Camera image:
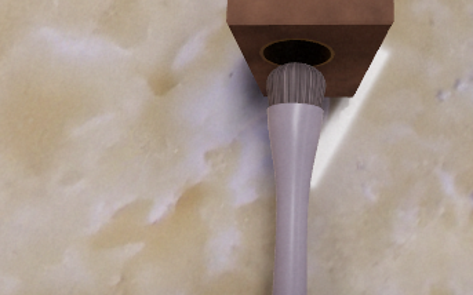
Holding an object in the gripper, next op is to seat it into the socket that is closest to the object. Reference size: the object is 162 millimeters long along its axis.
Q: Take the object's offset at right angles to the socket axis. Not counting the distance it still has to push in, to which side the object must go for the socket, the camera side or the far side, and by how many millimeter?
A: To the camera side, 1.8 mm.
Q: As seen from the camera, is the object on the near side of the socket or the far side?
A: far
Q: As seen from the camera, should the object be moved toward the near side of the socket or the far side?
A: near
